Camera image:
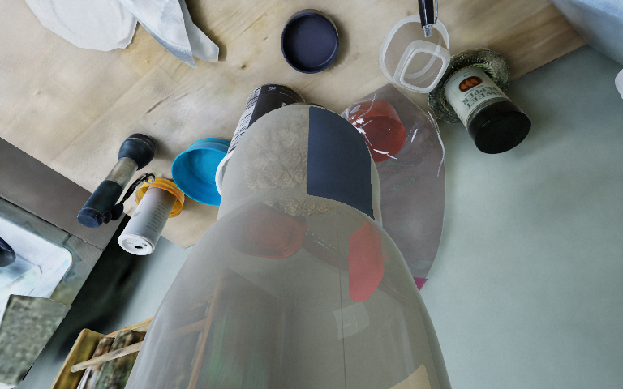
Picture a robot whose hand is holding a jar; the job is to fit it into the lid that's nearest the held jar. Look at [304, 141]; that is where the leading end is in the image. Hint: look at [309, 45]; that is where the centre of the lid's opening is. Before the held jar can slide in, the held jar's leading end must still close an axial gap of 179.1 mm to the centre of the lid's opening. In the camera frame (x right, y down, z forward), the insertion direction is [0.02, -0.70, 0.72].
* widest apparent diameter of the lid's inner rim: 57 px
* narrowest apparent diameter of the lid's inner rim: 54 px
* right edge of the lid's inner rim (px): [336, 47]
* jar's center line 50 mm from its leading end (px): [302, 179]
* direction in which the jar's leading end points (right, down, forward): [0.00, -0.57, 0.82]
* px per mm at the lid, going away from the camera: 0.9
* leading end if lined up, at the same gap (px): [303, 136]
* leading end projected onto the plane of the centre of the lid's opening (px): [310, 49]
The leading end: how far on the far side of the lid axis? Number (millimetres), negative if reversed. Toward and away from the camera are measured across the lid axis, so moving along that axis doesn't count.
4.8
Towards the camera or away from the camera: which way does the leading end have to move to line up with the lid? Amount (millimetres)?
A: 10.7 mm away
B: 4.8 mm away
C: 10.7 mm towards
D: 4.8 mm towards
D
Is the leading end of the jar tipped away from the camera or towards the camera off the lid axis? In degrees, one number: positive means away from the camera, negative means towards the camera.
9.2
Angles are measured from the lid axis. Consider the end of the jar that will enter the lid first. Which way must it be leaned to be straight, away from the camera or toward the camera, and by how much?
Toward the camera, 9.2°
